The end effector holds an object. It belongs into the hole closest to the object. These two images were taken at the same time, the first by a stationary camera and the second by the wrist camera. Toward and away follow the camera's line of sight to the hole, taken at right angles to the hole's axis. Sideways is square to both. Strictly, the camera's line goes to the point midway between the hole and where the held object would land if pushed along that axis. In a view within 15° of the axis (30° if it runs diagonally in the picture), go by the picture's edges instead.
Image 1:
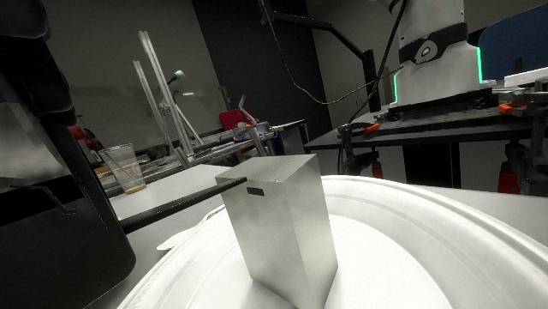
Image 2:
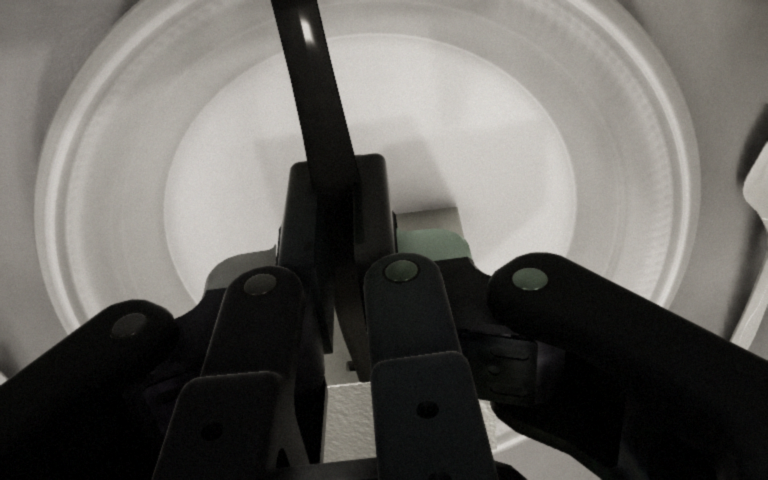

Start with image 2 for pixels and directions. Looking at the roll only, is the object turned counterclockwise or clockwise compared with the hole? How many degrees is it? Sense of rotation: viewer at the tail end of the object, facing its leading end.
Counterclockwise, 7°
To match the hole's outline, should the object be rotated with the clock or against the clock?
with
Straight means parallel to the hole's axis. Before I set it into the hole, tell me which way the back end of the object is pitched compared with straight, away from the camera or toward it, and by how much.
Toward the camera by 8°
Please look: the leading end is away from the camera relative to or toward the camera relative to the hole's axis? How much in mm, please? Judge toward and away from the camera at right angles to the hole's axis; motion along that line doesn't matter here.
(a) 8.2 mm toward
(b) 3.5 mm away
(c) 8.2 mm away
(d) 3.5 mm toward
a
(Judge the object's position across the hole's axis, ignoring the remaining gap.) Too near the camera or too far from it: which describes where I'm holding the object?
Too near the camera.
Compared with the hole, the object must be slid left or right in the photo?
Left
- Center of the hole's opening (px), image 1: (255,191)
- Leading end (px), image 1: (243,178)
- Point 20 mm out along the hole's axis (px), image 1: (221,216)
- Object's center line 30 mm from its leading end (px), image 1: (176,205)
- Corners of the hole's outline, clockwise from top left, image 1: (246,186), (262,188), (264,196), (248,193)
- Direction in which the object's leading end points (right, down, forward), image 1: [0.62, -0.19, 0.76]
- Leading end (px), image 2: (374,379)
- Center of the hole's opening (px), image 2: (366,364)
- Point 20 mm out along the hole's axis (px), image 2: (355,310)
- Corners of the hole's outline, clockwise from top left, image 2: (346,361), (387,356), (388,367), (345,372)
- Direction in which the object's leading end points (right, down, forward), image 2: [0.12, 0.72, 0.69]
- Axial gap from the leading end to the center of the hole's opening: 2.4 mm
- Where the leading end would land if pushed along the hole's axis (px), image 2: (375,385)
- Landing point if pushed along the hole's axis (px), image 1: (247,176)
